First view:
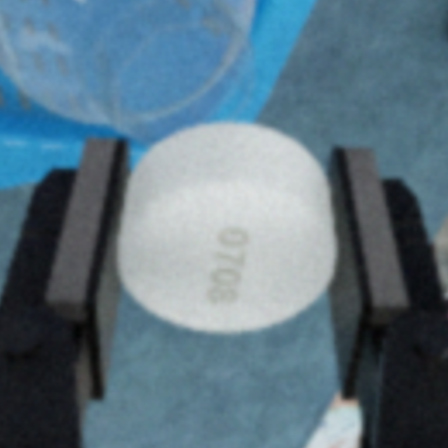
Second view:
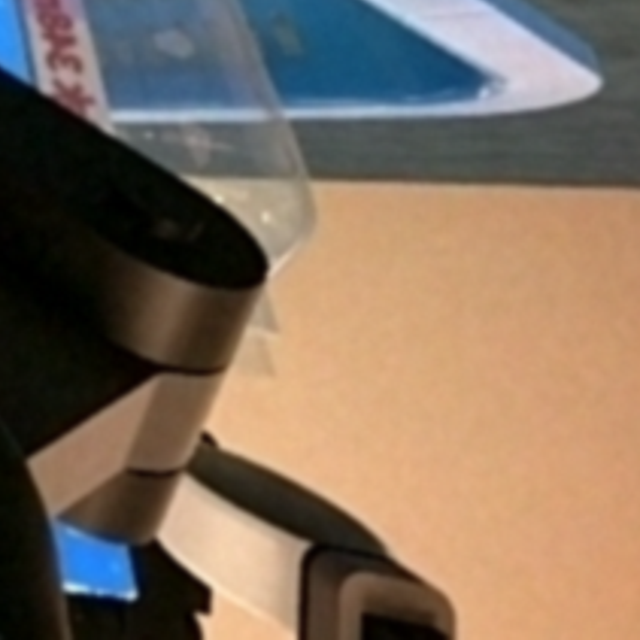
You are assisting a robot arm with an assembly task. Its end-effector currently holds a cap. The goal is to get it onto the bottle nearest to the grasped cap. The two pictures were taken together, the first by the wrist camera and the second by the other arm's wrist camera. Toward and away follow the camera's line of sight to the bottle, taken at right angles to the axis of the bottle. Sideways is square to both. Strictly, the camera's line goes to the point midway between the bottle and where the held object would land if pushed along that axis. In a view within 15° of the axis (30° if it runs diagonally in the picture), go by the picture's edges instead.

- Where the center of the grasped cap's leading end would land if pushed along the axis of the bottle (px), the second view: (233, 373)
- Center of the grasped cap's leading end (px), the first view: (228, 197)

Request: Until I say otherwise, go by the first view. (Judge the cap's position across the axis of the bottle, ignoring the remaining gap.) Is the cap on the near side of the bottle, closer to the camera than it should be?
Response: No

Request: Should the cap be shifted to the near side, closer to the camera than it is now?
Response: Yes
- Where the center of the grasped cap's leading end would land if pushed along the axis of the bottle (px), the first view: (186, 132)
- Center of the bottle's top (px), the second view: (186, 362)
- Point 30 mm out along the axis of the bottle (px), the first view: (254, 184)

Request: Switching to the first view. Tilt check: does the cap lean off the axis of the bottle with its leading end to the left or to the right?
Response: Right

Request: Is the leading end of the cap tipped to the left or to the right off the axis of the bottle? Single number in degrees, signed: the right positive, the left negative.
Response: 22.4
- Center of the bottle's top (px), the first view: (186, 88)
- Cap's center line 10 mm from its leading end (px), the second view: (266, 547)

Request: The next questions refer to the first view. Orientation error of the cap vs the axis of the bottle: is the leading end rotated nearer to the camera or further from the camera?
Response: Further

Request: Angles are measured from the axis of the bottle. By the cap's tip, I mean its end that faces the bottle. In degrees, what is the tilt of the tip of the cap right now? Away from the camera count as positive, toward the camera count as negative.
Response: +9.8°
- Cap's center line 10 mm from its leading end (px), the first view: (228, 238)
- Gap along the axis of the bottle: 20.4 mm
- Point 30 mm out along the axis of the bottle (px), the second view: (234, 544)
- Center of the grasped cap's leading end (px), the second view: (268, 494)
